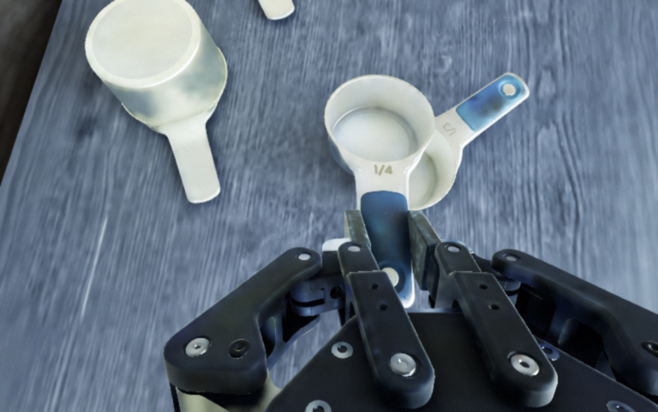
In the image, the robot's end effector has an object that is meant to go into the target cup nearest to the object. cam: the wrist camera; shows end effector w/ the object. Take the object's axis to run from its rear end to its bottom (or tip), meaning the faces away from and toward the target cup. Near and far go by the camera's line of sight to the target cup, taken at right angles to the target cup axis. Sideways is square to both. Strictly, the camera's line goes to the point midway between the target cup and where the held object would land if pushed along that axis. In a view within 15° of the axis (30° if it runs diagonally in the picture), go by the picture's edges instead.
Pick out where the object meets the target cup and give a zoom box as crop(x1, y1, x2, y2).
crop(230, 0, 530, 300)
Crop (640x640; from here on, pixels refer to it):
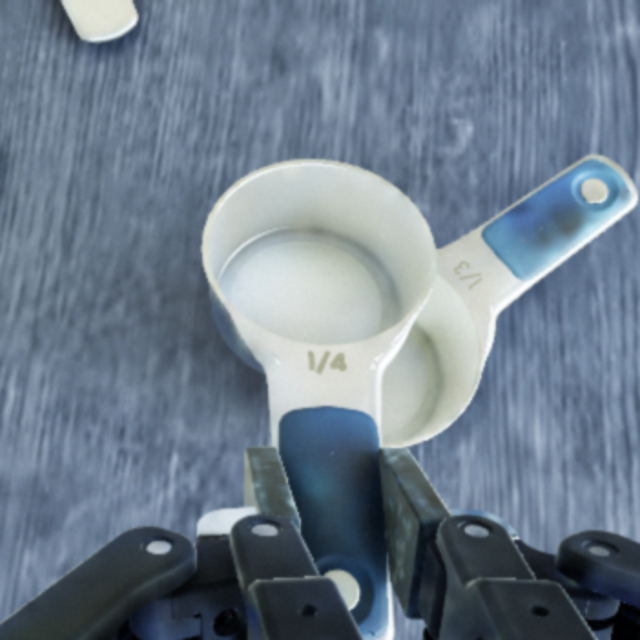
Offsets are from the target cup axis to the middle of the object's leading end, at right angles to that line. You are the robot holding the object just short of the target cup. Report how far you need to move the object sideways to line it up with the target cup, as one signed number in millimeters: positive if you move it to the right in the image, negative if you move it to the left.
+24.4 mm
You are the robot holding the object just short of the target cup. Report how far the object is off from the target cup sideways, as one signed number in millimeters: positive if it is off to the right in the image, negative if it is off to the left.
-24.4 mm
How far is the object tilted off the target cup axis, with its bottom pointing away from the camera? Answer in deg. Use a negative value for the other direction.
-10
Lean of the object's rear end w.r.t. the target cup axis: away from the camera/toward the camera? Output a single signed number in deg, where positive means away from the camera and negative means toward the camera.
10
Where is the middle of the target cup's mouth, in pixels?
[377, 344]
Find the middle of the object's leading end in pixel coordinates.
[305, 303]
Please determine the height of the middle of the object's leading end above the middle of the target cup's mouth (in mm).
18.4 mm
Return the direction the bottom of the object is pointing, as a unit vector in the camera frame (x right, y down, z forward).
[-0.02, 0.41, 0.91]
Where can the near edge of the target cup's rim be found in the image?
[338, 434]
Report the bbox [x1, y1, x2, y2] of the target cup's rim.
[277, 252, 479, 443]
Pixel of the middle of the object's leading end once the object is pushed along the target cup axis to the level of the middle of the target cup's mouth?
[298, 327]
